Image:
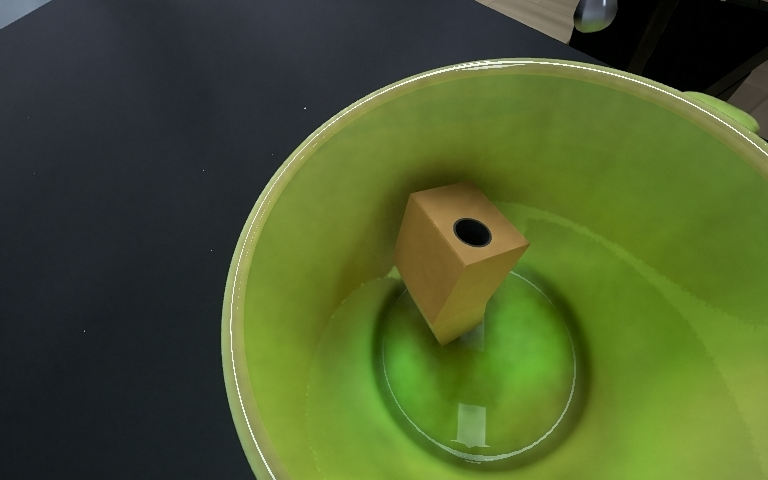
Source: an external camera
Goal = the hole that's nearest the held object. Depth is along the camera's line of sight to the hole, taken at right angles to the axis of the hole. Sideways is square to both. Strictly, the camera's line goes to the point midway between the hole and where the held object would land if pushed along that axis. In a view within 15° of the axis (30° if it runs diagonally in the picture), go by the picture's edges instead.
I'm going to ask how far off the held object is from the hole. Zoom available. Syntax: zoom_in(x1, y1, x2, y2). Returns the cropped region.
zoom_in(370, 0, 720, 350)
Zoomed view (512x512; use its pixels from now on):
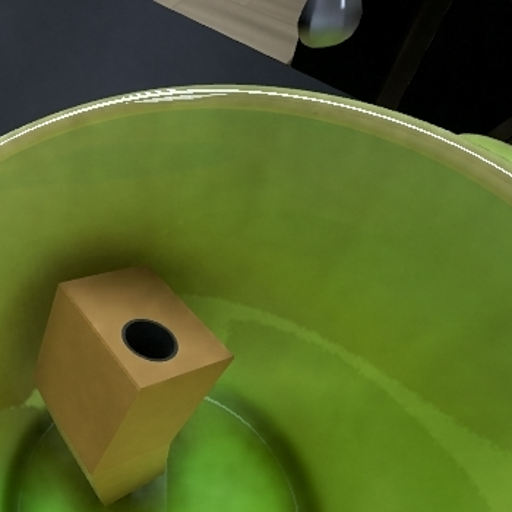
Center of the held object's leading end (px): [325, 43]
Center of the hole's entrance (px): [149, 339]
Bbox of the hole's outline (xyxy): [125, 321, 174, 359]
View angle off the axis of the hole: 49°
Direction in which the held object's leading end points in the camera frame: [0.22, 0.74, 0.63]
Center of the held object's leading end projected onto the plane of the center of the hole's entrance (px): [159, 342]
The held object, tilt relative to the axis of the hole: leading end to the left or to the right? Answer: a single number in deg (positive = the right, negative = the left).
23
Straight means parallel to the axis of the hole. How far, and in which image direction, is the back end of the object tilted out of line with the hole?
23° to the left
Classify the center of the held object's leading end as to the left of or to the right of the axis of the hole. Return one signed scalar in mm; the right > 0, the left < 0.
1.6
